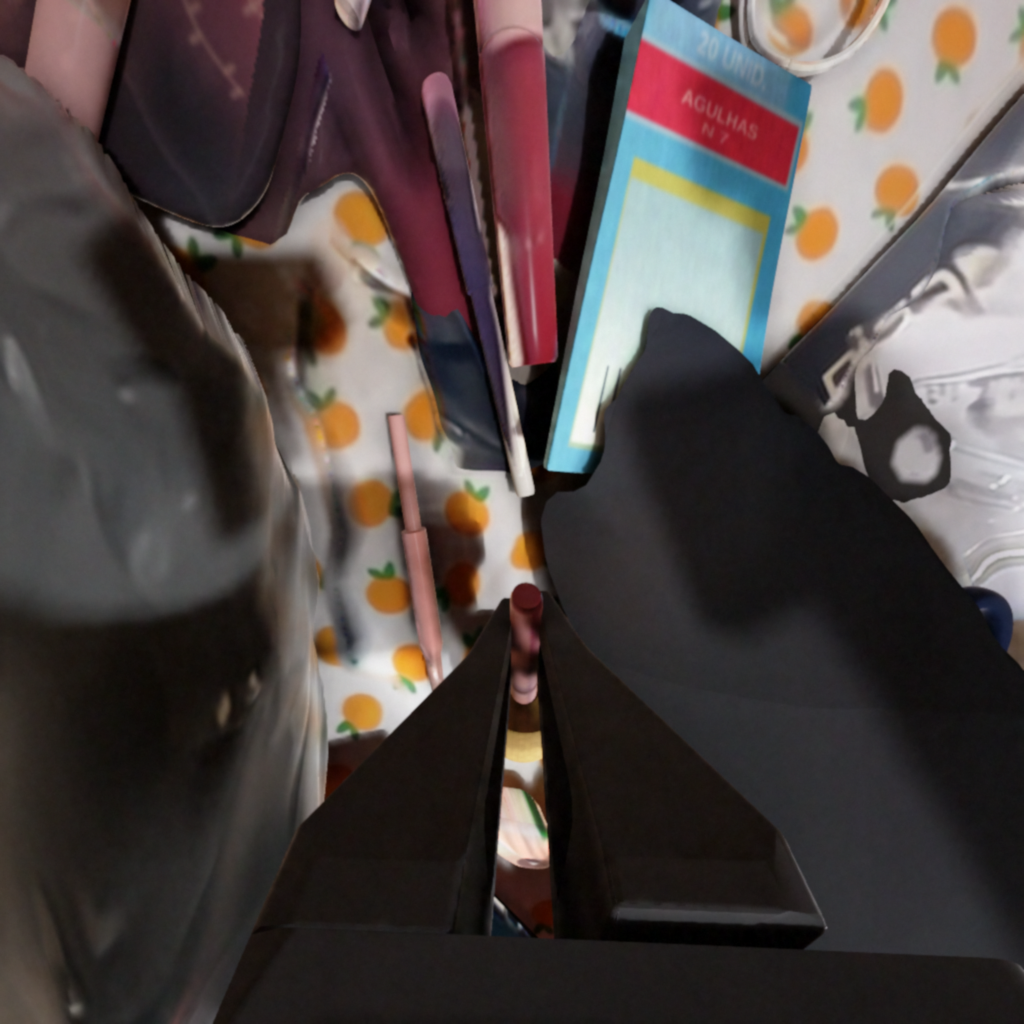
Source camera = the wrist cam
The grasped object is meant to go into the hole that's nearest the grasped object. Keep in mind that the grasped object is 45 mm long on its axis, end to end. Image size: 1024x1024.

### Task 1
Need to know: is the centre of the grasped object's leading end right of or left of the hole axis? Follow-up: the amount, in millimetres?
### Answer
0.3 mm left

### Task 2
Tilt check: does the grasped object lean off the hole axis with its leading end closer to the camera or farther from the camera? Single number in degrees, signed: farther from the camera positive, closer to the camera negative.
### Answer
1

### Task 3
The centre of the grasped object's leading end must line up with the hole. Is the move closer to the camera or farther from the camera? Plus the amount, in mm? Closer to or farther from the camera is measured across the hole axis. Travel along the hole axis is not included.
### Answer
4.7 mm farther

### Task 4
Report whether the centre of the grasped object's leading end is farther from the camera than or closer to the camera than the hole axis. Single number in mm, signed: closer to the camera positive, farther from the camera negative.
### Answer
4.7

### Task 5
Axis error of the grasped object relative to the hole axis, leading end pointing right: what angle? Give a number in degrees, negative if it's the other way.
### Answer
0

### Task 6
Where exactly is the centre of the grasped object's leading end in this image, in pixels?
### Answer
(523, 689)

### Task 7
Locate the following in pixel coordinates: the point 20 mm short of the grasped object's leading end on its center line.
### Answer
(525, 653)

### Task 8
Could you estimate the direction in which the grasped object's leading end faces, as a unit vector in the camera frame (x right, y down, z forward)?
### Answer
[0.00, 0.79, 0.61]

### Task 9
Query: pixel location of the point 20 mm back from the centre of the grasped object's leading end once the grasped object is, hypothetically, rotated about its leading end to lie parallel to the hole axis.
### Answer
(525, 652)

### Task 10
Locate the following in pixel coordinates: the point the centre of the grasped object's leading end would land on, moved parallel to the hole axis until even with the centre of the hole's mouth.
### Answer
(522, 699)

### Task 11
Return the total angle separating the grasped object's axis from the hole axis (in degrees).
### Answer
2
